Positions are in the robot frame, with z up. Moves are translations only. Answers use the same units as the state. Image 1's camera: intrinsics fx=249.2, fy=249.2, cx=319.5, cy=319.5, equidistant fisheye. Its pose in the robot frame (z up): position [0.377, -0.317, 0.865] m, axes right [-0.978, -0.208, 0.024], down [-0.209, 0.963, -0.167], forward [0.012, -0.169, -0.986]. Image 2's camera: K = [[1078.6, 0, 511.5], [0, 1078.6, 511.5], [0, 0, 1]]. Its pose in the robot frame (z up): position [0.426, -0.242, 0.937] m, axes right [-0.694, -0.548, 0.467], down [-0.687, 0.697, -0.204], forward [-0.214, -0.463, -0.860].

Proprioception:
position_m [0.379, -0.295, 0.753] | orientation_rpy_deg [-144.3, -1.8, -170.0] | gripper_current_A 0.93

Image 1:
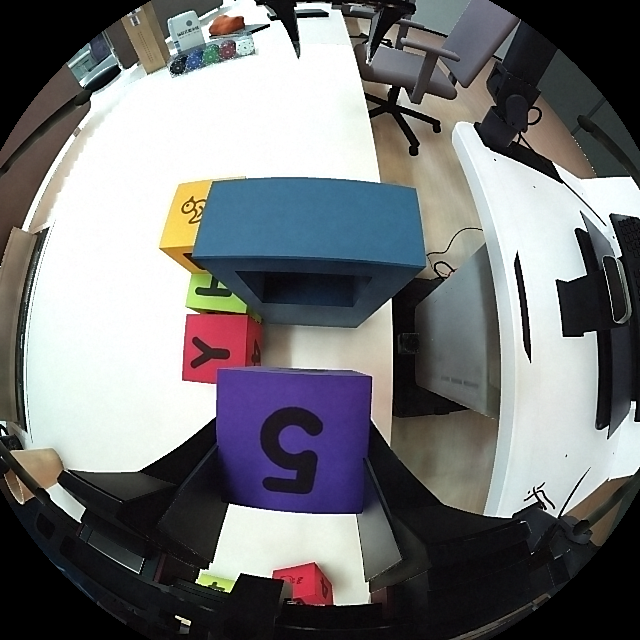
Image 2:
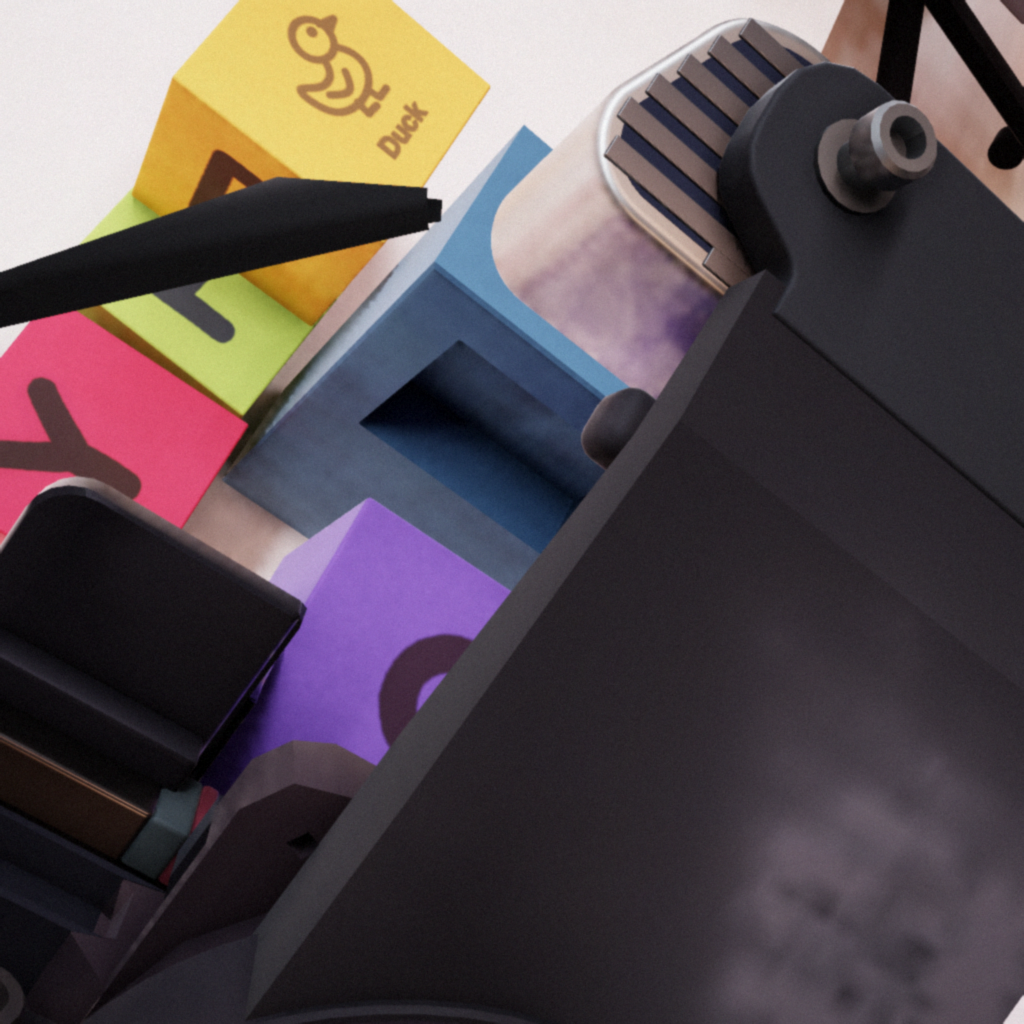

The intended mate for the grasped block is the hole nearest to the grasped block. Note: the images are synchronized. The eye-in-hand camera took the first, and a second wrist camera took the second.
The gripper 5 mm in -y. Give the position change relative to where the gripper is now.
[0.000, -0.005, 0.000]
